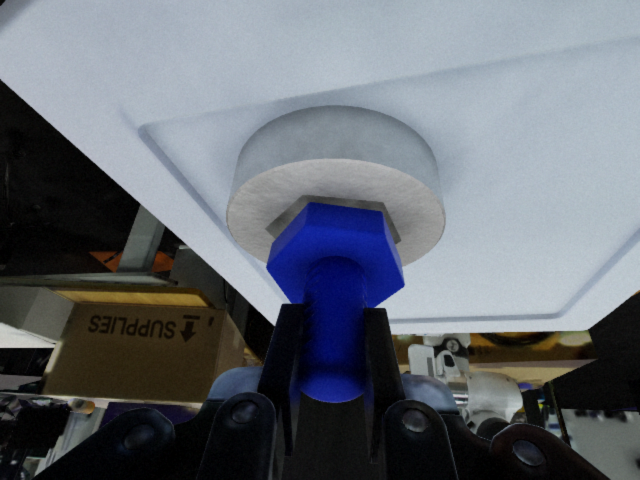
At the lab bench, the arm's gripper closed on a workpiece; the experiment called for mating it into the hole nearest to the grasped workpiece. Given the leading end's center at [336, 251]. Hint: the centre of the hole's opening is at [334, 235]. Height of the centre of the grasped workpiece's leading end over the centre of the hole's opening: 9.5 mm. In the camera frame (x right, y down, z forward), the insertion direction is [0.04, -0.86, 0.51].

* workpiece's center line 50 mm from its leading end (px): [331, 367]
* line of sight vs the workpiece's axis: 43°
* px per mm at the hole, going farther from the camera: 1.2
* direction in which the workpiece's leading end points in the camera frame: [0.07, -0.65, 0.76]
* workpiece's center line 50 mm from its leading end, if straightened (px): [333, 385]
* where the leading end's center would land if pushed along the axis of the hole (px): [337, 231]

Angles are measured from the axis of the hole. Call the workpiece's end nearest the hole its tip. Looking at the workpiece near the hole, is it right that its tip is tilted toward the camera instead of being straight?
No

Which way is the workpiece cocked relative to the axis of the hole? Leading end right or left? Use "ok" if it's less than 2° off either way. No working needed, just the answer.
ok
